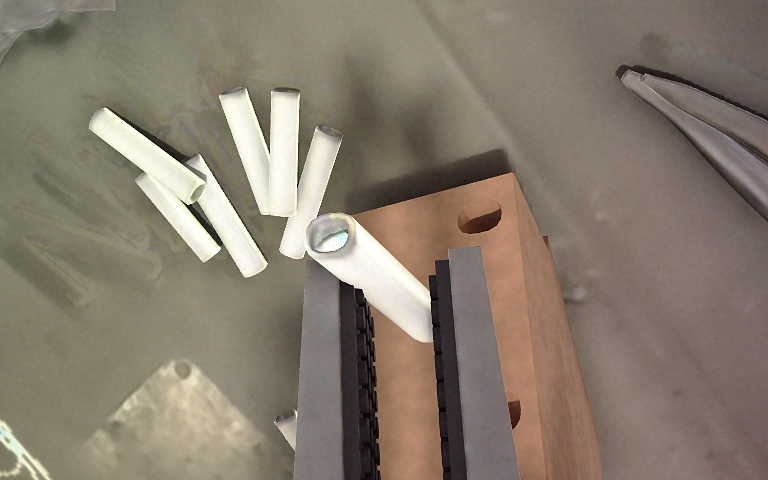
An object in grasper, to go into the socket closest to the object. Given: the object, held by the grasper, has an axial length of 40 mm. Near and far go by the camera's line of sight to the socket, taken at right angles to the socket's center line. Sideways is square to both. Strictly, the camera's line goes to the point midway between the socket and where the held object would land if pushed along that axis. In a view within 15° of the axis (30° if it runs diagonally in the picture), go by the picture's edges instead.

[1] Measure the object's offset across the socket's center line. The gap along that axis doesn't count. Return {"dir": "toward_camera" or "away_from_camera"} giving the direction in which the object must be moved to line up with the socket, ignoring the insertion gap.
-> {"dir": "away_from_camera"}
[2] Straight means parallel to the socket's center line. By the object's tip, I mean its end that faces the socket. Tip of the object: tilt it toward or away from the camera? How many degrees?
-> Toward, 13°
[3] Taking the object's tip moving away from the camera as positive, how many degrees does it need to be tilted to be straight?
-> -13°
